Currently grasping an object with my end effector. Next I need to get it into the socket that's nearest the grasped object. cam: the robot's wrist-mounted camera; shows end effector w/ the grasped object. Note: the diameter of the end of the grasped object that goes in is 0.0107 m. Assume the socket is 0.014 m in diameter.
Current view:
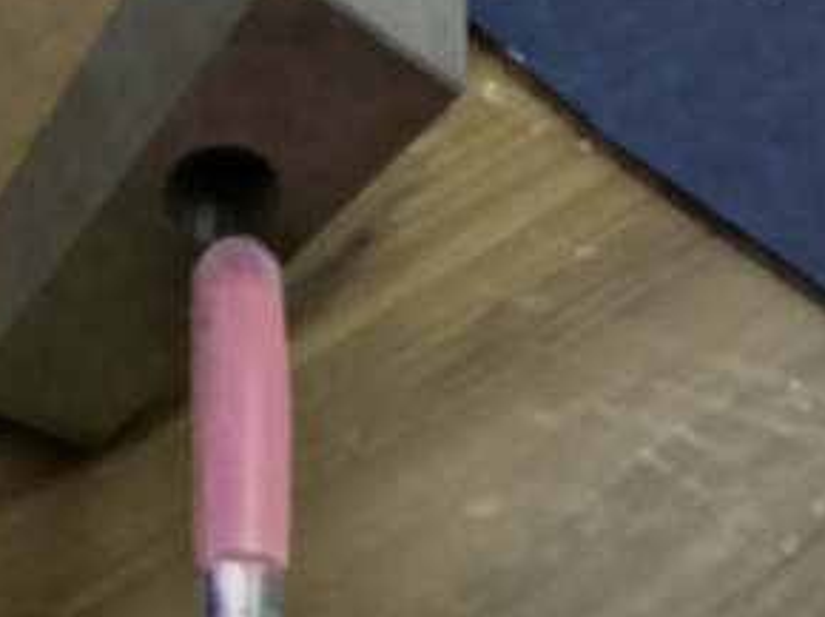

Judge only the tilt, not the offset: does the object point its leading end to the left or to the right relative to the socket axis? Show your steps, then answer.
Leading end at (235, 252)
30 mm back along its center line: (238, 468)
If it were straight, that would be at (220, 469)
The difference has a component of 17.8 px to the right
At about 8.98 px/mm, that's 17.8 / 8.98 = 2.0 mm
Its rear end leans asin(2.0 / 30) = 4° that way, so its leading end points to the left
Answer: left
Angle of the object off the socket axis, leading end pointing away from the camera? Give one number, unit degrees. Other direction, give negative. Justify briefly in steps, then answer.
If it were straight, the object would be seen about 47° from end-on
It's seen about 46° from end-on
Its rear end leans 47 - 46 = 1° nearer to the camera, so its leading end points further from the camera
Answer: +1
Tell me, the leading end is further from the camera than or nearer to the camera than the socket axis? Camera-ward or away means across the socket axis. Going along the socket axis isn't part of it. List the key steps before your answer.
Leading end at (235, 252), socket at (221, 195)
Gap along the axis ≈ 4.5 mm
Pushed straight in, it lands at (237, 222)
Its miss has a component of 26.2 px further from the camera
Scale that way ≈ 6.7 px/mm
Offset = 26.2 / 6.7 = 3.9 mm
Answer: further
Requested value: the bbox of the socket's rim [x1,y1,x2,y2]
[162, 145, 281, 241]
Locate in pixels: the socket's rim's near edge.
(224, 144)
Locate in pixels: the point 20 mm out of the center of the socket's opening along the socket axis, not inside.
(210, 337)
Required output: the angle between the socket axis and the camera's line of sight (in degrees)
45 degrees
